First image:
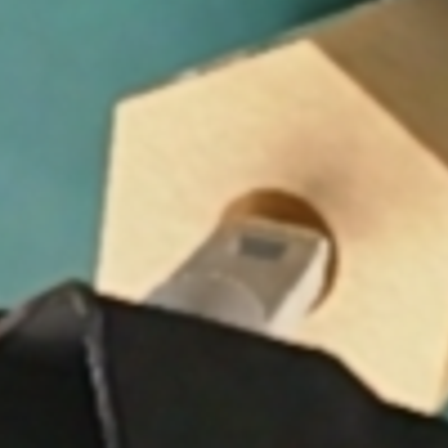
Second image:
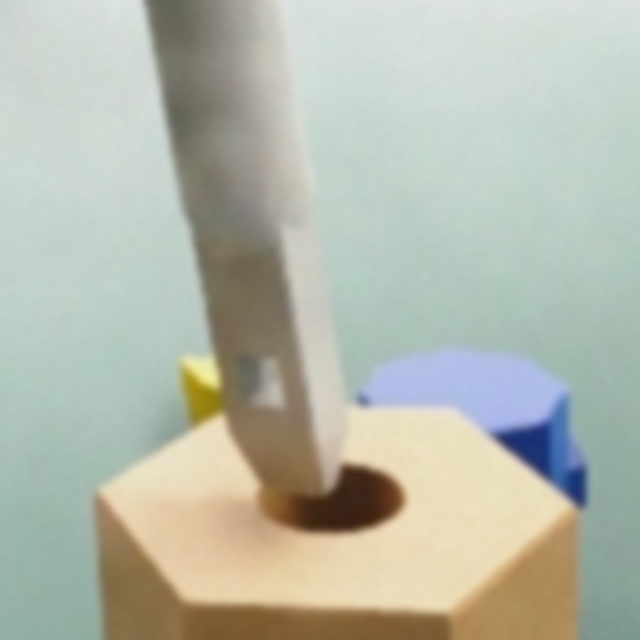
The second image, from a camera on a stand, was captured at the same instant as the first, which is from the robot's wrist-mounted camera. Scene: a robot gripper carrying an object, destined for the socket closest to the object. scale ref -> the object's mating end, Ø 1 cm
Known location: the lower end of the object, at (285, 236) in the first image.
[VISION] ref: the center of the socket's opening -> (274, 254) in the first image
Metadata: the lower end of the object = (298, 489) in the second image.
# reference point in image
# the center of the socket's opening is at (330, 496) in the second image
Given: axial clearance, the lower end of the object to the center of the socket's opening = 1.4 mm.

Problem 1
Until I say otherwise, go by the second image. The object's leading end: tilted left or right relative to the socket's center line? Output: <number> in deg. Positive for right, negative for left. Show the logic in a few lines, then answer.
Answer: Leading end at (298, 489)
30 mm back along its center line: (232, 113)
If it were straight, that would be at (284, 117)
The difference has a component of 52.4 px left
At about 13.66 px/mm, that's 52.4 / 13.66 = 3.8 mm
Its back end leans asin(3.8 / 30) = 7° that way, so its leading end points right
Answer: 7
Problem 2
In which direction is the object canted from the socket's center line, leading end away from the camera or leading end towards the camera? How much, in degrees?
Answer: Towards, 5°
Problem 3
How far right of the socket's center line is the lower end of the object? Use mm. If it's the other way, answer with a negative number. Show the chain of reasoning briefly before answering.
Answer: Leading end at (298, 489), socket at (330, 496)
Gap along the axis ≈ 1.4 mm
Pushed straight in, it lands at (299, 505)
Its miss has a component of 31.4 px left
Scale that way ≈ 13.0 px/mm
Offset = 31.4 / 13.0 = 2.4 mm
Answer: -2.4
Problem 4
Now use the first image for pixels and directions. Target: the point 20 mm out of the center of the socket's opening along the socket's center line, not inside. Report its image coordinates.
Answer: (162, 337)
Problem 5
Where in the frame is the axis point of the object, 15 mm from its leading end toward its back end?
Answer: (234, 301)
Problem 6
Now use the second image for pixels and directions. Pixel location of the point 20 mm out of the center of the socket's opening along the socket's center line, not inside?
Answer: (322, 256)
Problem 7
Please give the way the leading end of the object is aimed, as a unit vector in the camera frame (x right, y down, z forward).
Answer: [0.18, 0.97, 0.19]
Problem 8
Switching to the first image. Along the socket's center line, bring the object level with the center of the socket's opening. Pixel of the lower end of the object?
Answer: (292, 232)
